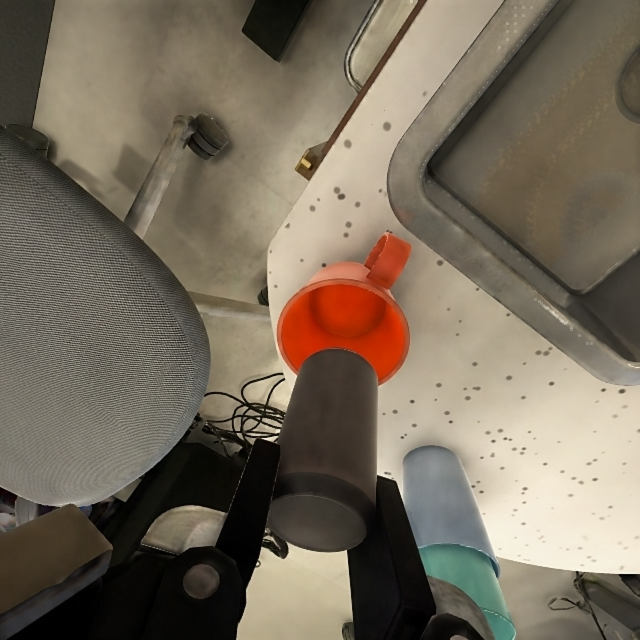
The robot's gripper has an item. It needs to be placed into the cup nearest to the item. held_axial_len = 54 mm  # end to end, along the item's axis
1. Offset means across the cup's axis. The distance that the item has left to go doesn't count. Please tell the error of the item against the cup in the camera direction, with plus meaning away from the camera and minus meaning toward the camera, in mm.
-5.6 mm
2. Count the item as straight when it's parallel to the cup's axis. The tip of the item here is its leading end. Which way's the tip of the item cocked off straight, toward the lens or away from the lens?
Toward
